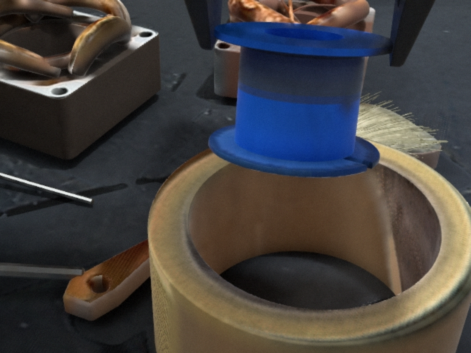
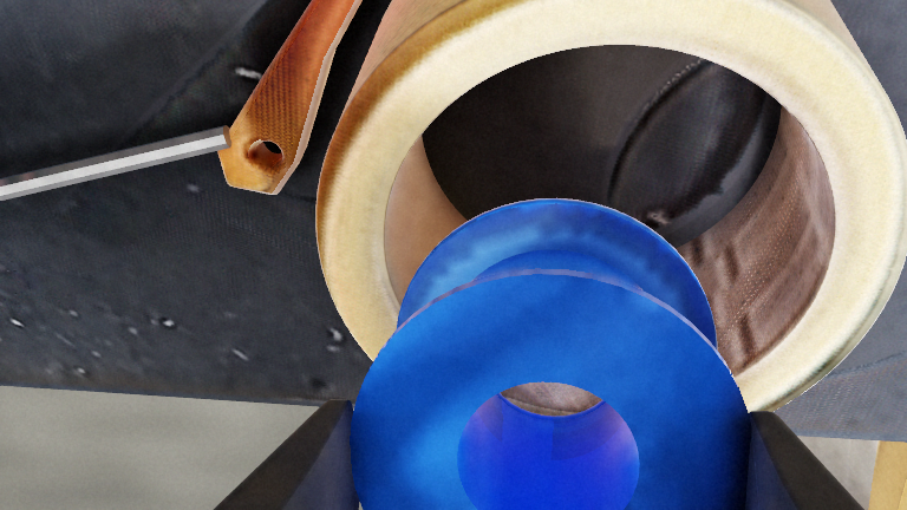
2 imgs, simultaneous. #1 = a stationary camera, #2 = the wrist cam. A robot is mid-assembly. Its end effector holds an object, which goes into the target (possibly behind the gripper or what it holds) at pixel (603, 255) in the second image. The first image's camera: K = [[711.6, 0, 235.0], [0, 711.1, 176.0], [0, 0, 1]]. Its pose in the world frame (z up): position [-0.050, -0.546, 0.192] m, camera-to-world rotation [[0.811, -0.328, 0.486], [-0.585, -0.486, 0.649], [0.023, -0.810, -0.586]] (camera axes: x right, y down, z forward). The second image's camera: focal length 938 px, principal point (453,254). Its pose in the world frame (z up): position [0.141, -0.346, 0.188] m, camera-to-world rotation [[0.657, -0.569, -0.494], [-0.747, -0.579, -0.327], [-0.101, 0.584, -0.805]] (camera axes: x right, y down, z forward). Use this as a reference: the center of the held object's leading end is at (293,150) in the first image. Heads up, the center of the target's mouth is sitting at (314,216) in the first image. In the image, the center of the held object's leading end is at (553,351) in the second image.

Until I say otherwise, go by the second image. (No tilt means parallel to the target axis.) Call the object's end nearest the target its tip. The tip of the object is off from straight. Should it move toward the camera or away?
toward
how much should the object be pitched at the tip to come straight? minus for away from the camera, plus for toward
+17°
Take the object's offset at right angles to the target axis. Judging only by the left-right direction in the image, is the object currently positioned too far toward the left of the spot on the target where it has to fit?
Yes
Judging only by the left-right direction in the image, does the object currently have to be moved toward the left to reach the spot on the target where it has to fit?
No
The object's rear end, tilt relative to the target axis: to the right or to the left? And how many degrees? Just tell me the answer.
0 degrees
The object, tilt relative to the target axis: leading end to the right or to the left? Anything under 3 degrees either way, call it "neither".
neither
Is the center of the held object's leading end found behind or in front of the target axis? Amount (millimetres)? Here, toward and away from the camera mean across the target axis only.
1 mm behind
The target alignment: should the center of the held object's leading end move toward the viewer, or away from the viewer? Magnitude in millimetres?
1 mm toward
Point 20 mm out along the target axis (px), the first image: (320,165)
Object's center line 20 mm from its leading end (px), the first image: (299,83)
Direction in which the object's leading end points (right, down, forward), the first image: [-0.07, 0.94, 0.32]
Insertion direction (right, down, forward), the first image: [-0.02, 0.81, 0.59]
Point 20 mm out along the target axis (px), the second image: (606,328)
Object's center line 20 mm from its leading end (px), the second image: (550,410)
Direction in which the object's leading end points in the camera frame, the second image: [0.12, -0.32, 0.94]
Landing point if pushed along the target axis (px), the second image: (555,259)
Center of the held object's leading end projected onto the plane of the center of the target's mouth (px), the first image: (287,215)
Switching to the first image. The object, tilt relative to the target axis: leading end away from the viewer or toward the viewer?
Toward
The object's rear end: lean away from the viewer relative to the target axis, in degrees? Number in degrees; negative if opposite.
17
